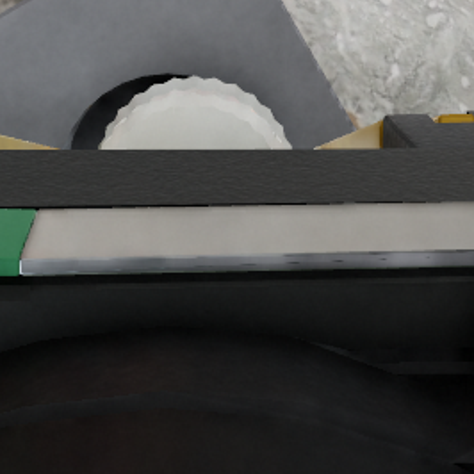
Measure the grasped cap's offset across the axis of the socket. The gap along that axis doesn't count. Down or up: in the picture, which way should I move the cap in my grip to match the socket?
down
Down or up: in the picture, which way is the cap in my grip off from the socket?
up
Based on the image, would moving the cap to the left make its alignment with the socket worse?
No
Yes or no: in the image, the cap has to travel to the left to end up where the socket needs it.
Yes
